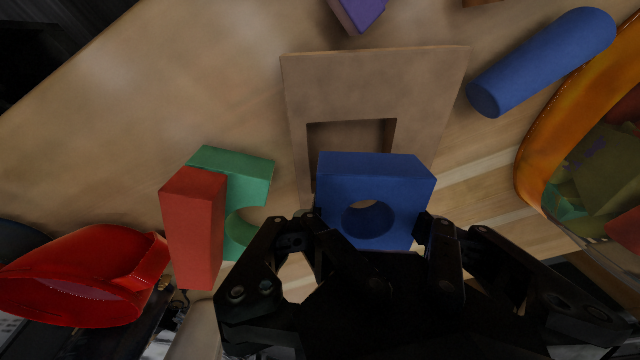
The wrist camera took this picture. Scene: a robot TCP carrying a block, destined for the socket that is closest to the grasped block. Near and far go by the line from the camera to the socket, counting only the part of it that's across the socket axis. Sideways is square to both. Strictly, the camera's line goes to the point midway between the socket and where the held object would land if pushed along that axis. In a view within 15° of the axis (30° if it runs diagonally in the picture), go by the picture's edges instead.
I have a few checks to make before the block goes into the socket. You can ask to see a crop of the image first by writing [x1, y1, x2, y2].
[270, 70, 480, 280]
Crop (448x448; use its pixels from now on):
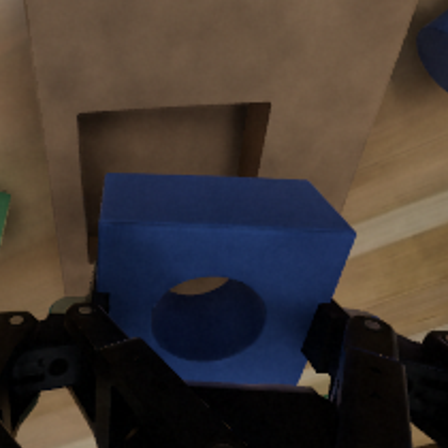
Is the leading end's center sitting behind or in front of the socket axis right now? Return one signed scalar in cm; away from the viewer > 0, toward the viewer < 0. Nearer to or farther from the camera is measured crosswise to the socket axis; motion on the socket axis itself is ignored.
1.8
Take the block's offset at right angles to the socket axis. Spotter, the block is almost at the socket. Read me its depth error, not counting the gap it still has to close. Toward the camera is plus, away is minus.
-18 mm
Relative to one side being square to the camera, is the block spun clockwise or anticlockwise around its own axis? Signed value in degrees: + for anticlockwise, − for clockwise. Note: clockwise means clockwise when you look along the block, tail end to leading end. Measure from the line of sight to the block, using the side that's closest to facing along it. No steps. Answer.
-18
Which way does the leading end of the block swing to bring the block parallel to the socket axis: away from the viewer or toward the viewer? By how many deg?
toward, 7 degrees
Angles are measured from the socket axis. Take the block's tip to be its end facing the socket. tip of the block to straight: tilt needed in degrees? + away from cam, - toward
-7°
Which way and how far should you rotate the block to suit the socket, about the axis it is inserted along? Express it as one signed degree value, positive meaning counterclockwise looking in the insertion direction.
+3°
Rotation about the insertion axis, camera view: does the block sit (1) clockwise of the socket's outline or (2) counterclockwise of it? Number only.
1
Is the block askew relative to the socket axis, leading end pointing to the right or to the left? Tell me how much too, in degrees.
right, 4 degrees
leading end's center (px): (193, 259)
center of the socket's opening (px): (169, 192)
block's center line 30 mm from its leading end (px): (204, 307)
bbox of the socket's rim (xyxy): [74, 100, 272, 265]
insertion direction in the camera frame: [-0.06, -0.59, 0.80]
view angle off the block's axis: 36 degrees
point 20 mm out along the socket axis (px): (178, 218)
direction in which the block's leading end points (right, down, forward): [0.04, -0.52, 0.85]
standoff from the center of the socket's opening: 2.6 cm
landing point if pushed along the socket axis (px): (180, 223)
